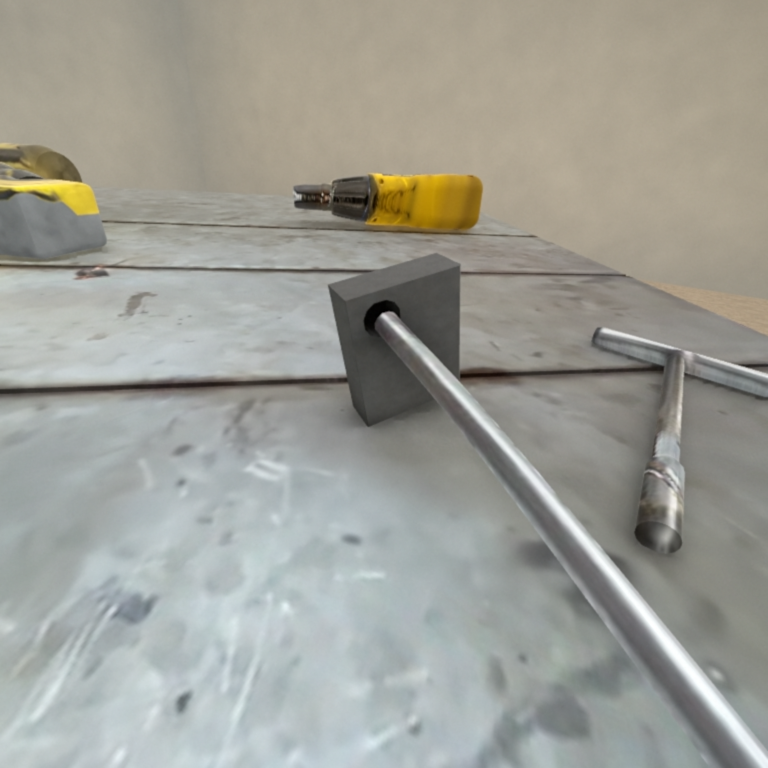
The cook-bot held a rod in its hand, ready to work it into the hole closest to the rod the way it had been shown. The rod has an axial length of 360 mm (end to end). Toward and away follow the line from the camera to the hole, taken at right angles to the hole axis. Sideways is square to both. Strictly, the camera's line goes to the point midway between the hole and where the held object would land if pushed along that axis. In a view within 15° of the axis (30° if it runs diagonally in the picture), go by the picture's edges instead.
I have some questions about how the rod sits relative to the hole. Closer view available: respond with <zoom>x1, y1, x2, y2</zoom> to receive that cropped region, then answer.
<zoom>350, 270, 450, 370</zoom>
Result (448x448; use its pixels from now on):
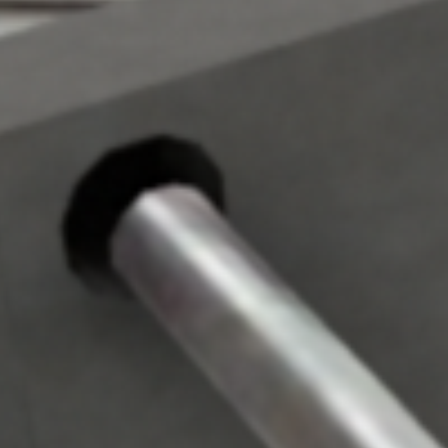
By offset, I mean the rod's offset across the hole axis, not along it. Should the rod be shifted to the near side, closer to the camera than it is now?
Yes
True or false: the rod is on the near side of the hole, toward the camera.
False
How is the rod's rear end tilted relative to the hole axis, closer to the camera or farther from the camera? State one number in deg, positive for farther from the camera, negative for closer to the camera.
7
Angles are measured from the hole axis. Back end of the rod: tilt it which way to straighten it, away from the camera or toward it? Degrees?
Toward the camera, 7°
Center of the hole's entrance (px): (145, 219)
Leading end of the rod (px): (160, 233)
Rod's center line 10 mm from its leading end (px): (213, 303)
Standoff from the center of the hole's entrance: 1.6 mm
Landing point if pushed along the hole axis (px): (151, 226)
